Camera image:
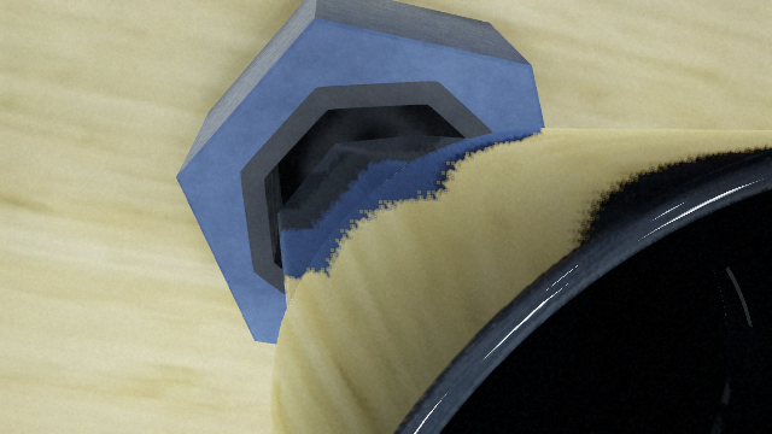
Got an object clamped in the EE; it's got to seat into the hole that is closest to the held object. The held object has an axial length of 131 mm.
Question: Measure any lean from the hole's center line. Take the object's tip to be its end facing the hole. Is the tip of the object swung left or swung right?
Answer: It's swung left.
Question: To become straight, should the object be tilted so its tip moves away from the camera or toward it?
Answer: It should be tilted so its tip moves toward the camera.
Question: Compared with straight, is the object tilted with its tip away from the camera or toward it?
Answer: It's tilted with its tip away from the camera.
